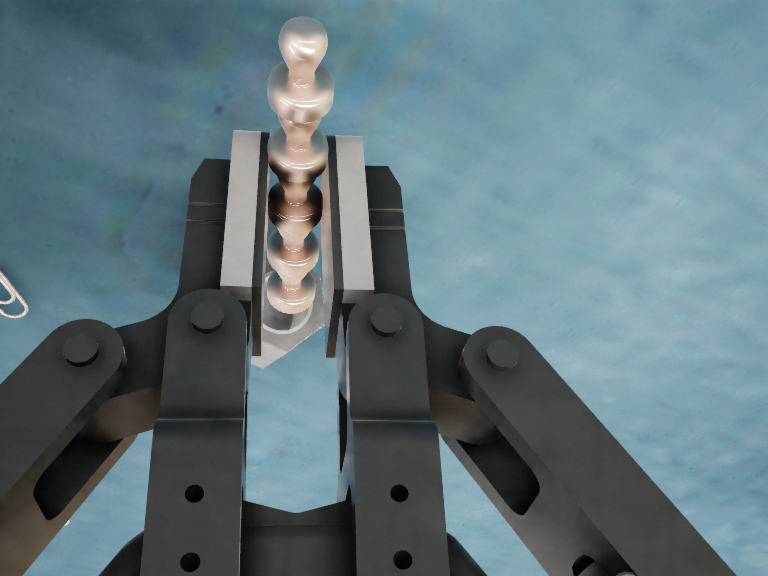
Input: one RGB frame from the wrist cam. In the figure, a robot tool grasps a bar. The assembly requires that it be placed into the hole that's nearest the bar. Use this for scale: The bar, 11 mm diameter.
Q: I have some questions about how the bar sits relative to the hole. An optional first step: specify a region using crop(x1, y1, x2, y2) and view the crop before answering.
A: crop(190, 200, 390, 400)
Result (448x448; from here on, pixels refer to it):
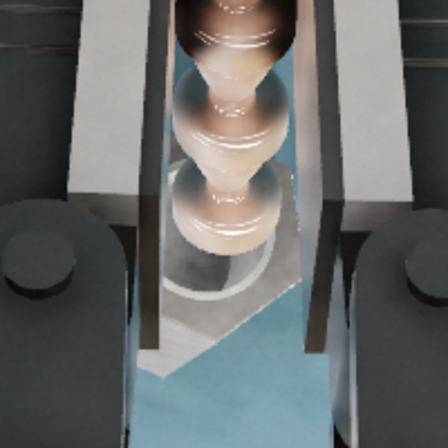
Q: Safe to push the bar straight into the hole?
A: No. Tilt the bar's tail end 12 deg to the right and 18 deg toward the bottom of the picture, pivoting on its leading end. Then push it straight in.
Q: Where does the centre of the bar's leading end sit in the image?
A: (226,211)
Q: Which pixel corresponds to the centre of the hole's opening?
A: (204,228)
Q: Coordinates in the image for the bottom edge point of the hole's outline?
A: (202,292)
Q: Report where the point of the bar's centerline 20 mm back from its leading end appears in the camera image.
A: (231,102)
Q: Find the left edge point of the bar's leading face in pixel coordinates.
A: (172,212)
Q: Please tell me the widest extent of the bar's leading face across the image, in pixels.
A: 108
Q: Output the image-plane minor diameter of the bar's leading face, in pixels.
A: 91
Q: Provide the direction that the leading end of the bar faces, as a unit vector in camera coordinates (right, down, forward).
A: [-0.11, 0.52, 0.85]
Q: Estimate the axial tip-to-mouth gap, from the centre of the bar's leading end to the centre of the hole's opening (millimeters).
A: 5.9
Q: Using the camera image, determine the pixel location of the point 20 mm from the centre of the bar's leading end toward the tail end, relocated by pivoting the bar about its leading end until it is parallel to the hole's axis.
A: (276,165)
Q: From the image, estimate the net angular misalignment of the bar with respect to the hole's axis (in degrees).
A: 22
